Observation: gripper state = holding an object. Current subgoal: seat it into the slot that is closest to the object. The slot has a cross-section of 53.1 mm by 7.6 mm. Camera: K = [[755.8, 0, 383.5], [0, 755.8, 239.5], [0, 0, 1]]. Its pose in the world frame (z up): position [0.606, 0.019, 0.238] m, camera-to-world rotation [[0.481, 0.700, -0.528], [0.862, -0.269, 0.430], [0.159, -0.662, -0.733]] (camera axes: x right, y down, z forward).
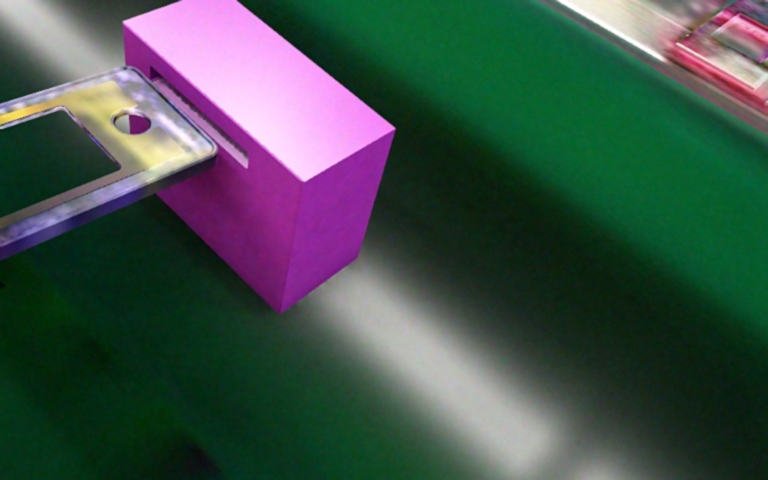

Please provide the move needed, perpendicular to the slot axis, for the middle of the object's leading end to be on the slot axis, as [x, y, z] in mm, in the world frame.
[3.7, 1.2, -1.9]
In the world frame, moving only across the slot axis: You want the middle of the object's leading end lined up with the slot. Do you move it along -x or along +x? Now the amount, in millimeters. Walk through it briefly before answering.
Move toward the bottom of the picture ≈ 4.2 mm, along [0.68, 0.22, -0.70]
Move to the far side ≈ -1.4 mm, along [-0.67, -0.22, -0.71]
x: 4.2 × 0.68 + -1.4 × -0.67 = 3.8 mm
Final answer: +x, 3.8 mm
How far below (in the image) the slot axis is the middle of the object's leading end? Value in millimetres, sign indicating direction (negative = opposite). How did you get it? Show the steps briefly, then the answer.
Leading end at (176, 111), slot at (197, 116)
Gap along the axis ≈ 5.6 mm
Pushed straight in, it lands at (190, 105)
Its miss has a component of 12.5 px toward the top of the picture
Scale that way ≈ 3.02 px/mm
Offset = 12.5 / 3.02 = 4.1 mm
Final answer: -4.1
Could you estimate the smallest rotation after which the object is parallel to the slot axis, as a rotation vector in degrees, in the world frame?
[3, 1, 2]
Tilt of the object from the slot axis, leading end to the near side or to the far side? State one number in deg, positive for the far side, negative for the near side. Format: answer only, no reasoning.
1
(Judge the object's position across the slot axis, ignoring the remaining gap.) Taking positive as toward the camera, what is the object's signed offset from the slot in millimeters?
-1.4 mm
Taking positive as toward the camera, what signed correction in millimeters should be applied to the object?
+1.4 mm
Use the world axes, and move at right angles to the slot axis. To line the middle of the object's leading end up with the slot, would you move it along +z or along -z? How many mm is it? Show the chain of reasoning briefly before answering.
Move toward the bottom of the picture ≈ 4.2 mm, along [0.68, 0.22, -0.70]
Move to the far side ≈ -1.4 mm, along [-0.67, -0.22, -0.71]
z: 4.2 × -0.7 + -1.4 × -0.71 = -1.9 mm
Final answer: -z, 1.9 mm
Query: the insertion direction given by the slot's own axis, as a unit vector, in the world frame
[-0.31, 0.95, 0.00]
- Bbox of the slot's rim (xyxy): [149, 64, 249, 169]
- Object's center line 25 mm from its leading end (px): (110, 136)
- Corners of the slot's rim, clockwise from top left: (149, 64), (249, 153), (247, 169), (150, 81)
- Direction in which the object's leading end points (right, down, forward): [0.68, -0.42, 0.60]
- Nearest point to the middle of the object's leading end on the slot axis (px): (184, 122)
